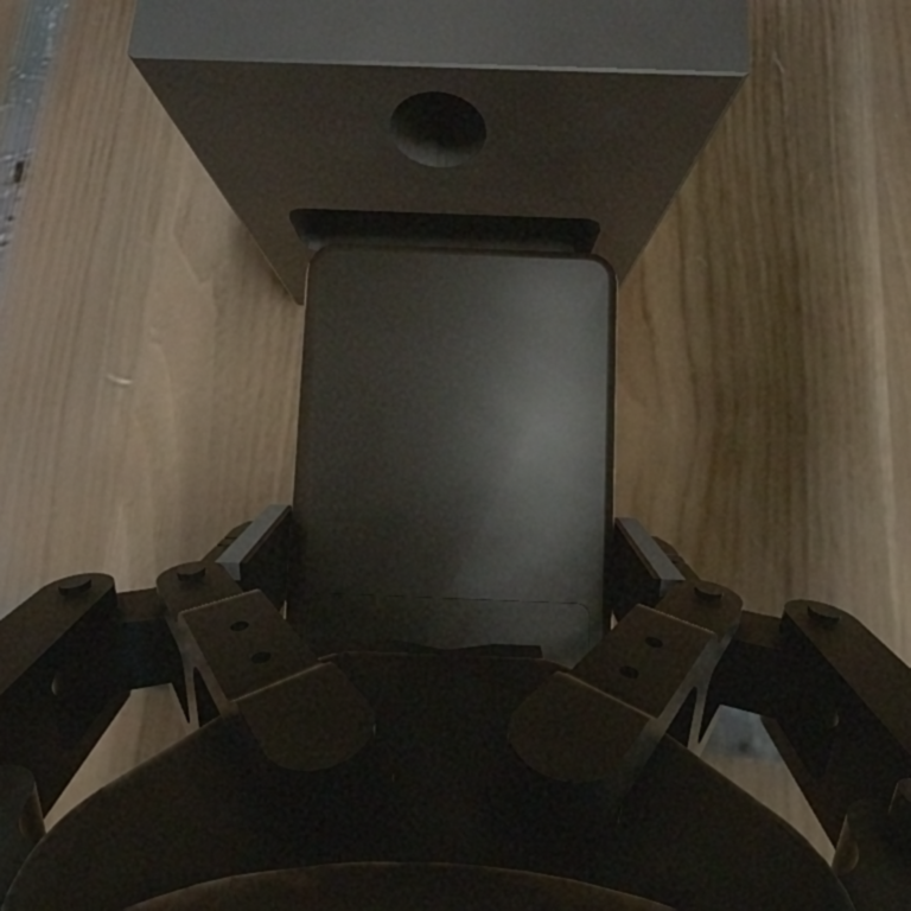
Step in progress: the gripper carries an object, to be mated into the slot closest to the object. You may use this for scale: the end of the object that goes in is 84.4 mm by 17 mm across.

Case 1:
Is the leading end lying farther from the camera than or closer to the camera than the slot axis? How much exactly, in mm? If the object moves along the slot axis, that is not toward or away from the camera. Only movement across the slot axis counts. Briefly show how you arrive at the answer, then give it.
Leading end at [463, 255], slot at [444, 236]
Gap along the axis ≈ 10.0 mm
Pushed straight in, it lands at [465, 223]
Its miss has a component of 14.0 px closer to the camera
Scale that way ≈ 2.05 px/mm
Offset = 14.0 / 2.05 = 6.8 mm
=> 6.8 mm closer
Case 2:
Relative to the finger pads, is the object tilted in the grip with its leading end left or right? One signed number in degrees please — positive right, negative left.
0
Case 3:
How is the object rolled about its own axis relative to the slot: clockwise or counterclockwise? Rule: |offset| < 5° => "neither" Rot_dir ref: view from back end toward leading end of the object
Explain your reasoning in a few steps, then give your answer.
Across its leading end, its midline runs from [327, 250] to [599, 261]
Matched to the slot, that would run from [328, 251] to [599, 260]
So it's rolled about 1° clockwise
=> neither
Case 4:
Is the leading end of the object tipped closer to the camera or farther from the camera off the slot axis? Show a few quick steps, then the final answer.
If it were straight, the object would be seen about 59° from end-on
It's seen about 65° from end-on
Its back end leans 65 - 59 = 6° farther from the camera, so its leading end points closer to the camera
=> Closer
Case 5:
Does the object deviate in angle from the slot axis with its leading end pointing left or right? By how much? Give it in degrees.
1° left
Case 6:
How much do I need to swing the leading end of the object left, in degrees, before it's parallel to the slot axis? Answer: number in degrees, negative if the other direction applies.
-1
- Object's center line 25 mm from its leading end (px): [459, 343]
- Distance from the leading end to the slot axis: 8.9 mm
